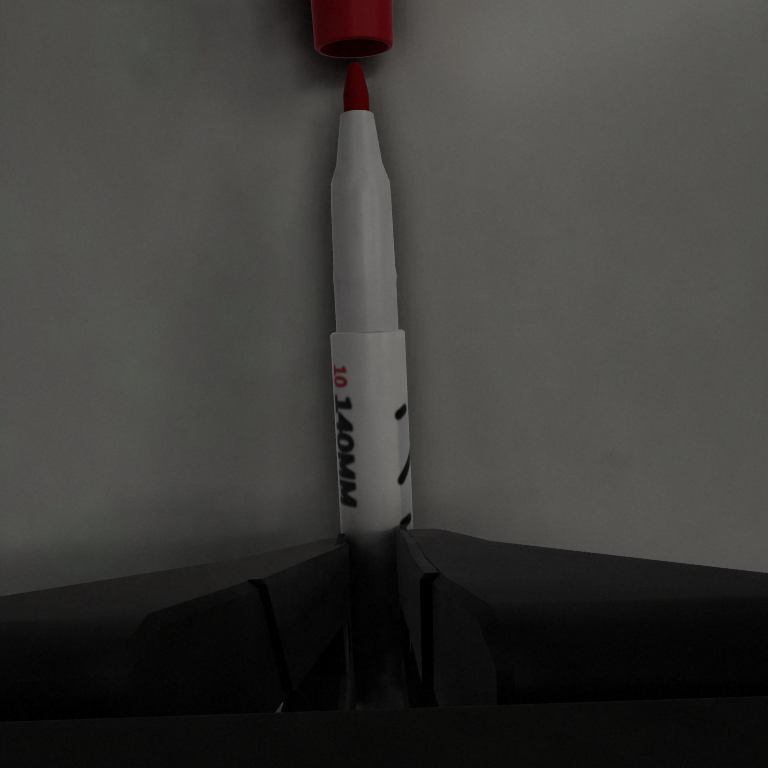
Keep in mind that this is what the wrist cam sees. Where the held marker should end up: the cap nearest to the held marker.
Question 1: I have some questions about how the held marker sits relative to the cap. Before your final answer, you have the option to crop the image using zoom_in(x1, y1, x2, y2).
zoom_in(180, 0, 500, 320)
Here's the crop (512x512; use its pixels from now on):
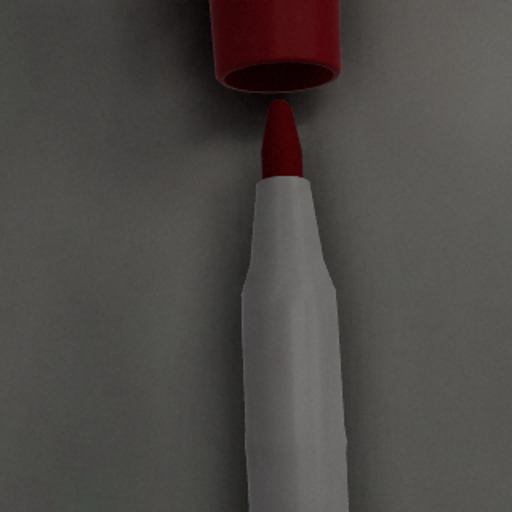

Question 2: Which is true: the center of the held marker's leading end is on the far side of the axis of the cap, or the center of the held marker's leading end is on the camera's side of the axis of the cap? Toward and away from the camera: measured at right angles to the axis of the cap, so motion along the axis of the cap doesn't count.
Camera's side

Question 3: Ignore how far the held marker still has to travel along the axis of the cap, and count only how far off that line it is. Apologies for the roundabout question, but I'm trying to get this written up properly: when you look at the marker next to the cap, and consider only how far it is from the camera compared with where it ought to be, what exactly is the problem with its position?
It's too close to the camera

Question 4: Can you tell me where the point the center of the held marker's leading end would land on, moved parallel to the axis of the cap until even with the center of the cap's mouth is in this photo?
(276, 59)

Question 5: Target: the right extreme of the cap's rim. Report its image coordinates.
(333, 75)

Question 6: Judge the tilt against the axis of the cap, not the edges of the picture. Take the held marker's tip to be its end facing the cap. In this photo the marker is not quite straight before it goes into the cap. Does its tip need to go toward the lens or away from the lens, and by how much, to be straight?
Toward the lens, 7°

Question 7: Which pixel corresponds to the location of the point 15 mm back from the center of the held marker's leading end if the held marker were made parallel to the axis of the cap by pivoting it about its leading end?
(289, 290)

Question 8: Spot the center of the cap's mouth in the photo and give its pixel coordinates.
(279, 77)

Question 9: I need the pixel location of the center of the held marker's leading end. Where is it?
(279, 99)

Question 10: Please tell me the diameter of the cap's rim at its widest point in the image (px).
108

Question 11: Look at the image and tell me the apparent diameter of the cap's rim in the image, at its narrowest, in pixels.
28

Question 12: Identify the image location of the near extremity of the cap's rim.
(278, 62)

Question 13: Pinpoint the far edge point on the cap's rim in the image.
(279, 91)

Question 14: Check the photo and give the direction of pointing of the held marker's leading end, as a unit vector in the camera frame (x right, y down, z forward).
[-0.05, -0.99, -0.10]
